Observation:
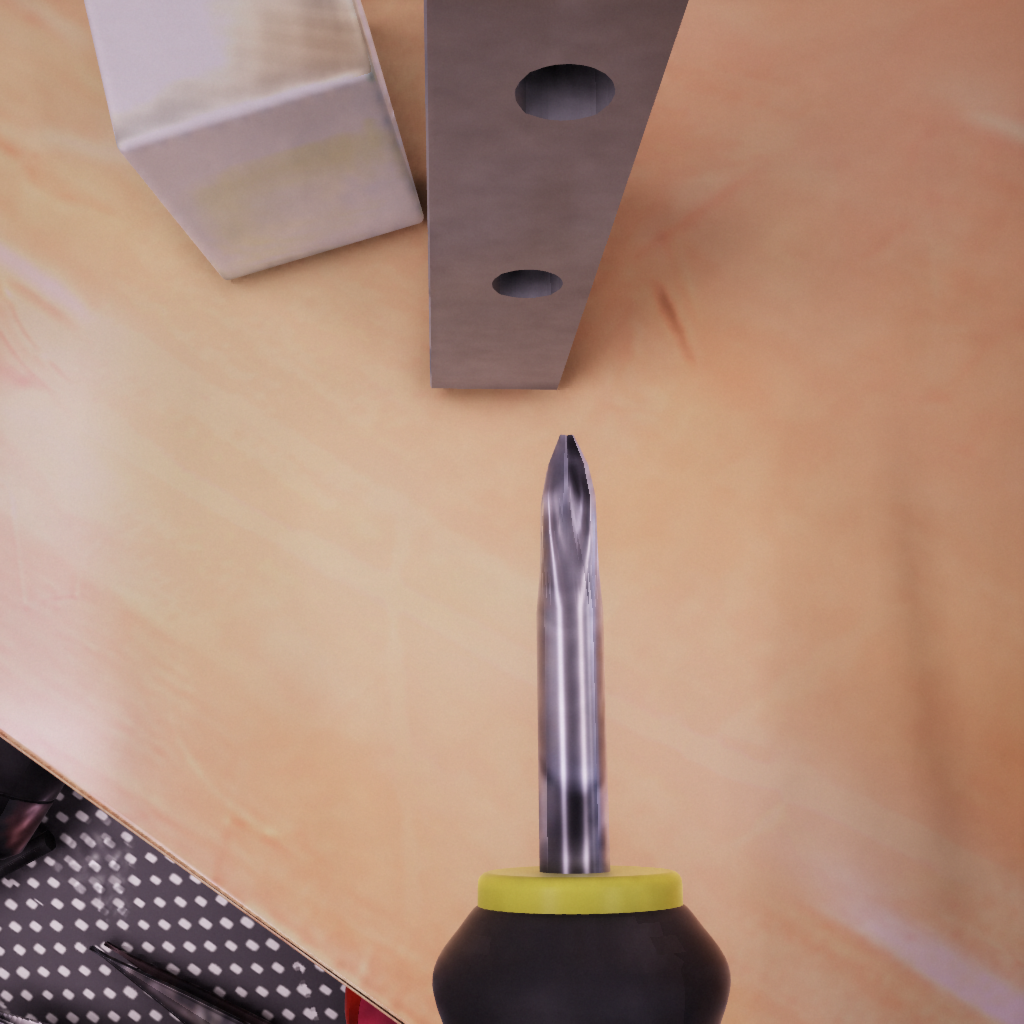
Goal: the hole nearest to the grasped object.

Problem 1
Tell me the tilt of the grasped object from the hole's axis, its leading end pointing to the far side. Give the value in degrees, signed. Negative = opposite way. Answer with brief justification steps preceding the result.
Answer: If it were straight, the grasped object would be seen about 75° from end-on
It's seen about 72° from end-on
Its back end leans 75 - 72 = 3° to the near side, so its leading end points to the far side
Final answer: +3
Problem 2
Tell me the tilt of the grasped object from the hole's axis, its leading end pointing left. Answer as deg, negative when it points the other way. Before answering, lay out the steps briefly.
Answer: Leading end at (566, 436)
30 mm back along its center line: (572, 780)
If it were straight, that would be at (572, 779)
The difference has a component of 0.1 px left
At about 11.93 px/mm, that's 0.1 / 11.93 = 0.0 mm
Its back end leans asin(0.0 / 30) = 0° that way
Final answer: 0
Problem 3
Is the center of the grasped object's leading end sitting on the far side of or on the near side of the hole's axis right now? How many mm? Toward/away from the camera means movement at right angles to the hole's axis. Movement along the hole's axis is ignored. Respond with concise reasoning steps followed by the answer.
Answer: Leading end at (566, 436), hole at (564, 94)
Gap along the axis ≈ 35.6 mm
Pushed straight in, it lands at (559, 78)
Its miss has a component of 15.6 px to the near side
Scale that way ≈ 5.85 px/mm
Offset = 15.6 / 5.85 = 2.7 mm
Final answer: 2.7 mm to the near side
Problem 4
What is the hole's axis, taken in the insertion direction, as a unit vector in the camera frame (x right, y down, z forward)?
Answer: [-0.01, -0.98, 0.20]
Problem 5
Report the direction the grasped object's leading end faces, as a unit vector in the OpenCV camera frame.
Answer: [-0.01, -0.97, 0.24]
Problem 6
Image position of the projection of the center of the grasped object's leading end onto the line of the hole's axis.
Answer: (570, 444)
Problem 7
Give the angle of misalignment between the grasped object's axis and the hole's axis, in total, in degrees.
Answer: 2
